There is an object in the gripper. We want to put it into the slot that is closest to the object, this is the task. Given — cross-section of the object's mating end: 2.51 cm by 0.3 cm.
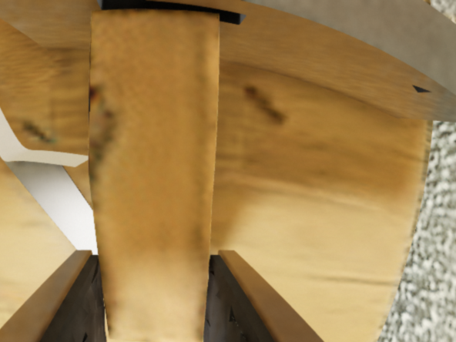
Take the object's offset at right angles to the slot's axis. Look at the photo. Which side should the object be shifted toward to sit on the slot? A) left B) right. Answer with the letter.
B
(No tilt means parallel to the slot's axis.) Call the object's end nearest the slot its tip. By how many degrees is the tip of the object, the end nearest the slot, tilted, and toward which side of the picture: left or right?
5° to the left
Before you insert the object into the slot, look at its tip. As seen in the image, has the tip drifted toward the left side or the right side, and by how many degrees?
The left side, 5 degrees
